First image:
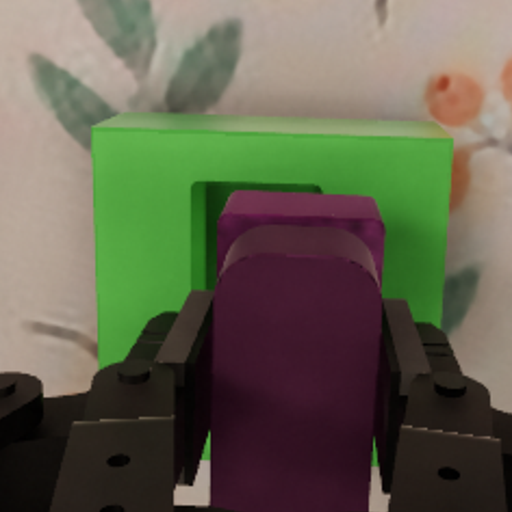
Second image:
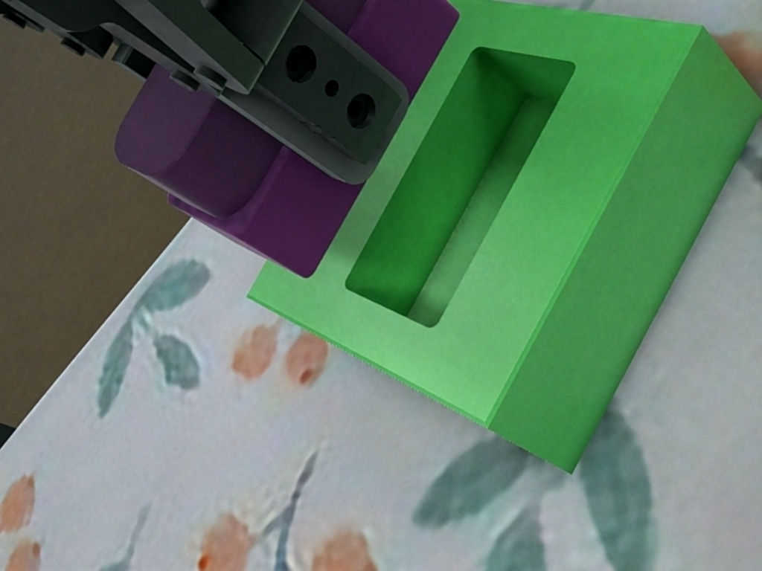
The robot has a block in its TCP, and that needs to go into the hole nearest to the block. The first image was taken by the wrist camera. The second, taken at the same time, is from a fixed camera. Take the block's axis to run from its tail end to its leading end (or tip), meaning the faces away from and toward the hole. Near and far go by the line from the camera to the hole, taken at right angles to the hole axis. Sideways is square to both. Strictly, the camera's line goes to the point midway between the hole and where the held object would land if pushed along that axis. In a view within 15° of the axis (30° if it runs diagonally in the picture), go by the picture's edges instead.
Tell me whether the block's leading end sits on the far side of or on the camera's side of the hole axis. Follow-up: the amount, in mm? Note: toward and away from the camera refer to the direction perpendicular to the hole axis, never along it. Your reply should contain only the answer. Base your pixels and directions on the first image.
camera's side, 5.7 mm
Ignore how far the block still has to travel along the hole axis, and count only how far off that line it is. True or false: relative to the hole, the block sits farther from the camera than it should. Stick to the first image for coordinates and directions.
False
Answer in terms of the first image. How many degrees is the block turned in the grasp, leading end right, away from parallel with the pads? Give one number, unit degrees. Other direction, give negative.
-1
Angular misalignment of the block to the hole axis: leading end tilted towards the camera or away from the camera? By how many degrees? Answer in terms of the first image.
0°
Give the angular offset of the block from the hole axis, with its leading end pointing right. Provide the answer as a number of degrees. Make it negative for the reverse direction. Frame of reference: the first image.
-1
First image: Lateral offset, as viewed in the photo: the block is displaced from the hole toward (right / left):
Right
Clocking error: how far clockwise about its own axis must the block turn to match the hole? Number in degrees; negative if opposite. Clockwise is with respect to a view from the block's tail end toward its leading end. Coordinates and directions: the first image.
-1
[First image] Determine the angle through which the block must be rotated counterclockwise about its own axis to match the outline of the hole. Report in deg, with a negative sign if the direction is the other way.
1
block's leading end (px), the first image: [297, 331]
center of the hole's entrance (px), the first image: [254, 305]
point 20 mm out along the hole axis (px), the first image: [246, 338]
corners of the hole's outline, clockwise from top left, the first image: [190, 180], [323, 184], [315, 423], [191, 418]
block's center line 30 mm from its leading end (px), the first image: [294, 399]
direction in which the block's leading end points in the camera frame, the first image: [-0.01, -0.21, 0.98]
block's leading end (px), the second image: [343, 131]
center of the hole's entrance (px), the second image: [455, 179]
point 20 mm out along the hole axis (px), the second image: [399, 134]
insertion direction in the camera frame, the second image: [0.63, 0.40, 0.67]
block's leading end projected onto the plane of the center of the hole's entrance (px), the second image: [413, 184]
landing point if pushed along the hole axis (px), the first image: [301, 292]
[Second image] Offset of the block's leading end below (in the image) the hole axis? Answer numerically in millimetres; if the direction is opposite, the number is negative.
6.6
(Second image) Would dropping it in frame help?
No
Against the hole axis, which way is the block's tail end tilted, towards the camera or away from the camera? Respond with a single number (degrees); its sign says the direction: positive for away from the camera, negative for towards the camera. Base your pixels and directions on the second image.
1
